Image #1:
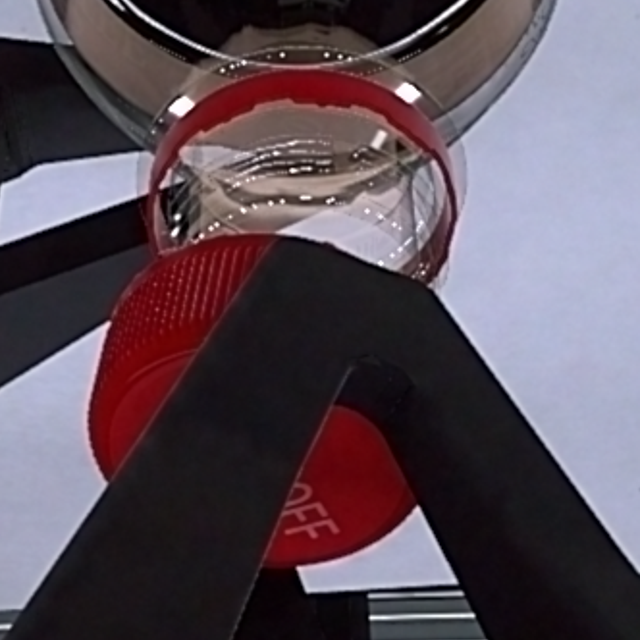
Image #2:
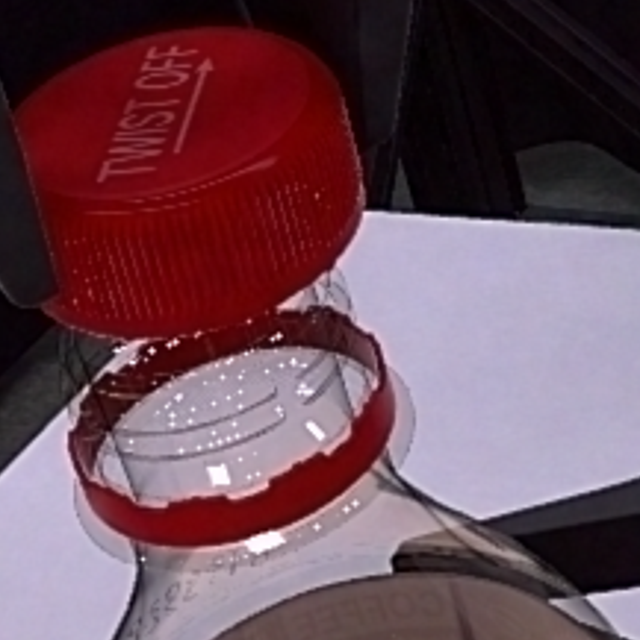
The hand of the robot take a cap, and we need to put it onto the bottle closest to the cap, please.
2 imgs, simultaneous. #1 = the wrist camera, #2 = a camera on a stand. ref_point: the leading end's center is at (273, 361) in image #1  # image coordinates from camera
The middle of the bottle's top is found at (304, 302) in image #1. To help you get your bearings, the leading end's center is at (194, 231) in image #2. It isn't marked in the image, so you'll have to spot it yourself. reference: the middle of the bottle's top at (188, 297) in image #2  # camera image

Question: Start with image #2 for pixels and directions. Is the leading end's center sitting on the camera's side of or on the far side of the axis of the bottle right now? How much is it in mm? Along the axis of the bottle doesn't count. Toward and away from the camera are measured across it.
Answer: Camera's side, 2 mm

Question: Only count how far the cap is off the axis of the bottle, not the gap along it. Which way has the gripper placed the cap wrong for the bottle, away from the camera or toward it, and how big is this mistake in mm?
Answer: Toward the camera, 2 mm.
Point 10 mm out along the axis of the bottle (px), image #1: (306, 379)
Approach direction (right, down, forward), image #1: [0.02, -0.67, 0.74]

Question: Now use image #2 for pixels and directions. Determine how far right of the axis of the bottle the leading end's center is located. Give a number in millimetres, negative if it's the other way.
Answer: 2

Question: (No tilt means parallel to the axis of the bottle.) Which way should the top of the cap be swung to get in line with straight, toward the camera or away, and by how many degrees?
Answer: Away from the camera, 7°

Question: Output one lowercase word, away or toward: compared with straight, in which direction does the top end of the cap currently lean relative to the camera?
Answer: toward
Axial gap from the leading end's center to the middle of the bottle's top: 7 mm
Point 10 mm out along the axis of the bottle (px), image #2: (154, 202)

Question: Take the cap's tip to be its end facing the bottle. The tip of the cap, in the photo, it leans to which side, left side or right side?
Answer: left

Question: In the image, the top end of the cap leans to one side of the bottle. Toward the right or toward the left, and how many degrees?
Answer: Toward the right, 3°
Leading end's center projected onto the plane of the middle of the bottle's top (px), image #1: (272, 307)
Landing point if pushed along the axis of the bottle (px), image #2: (217, 298)
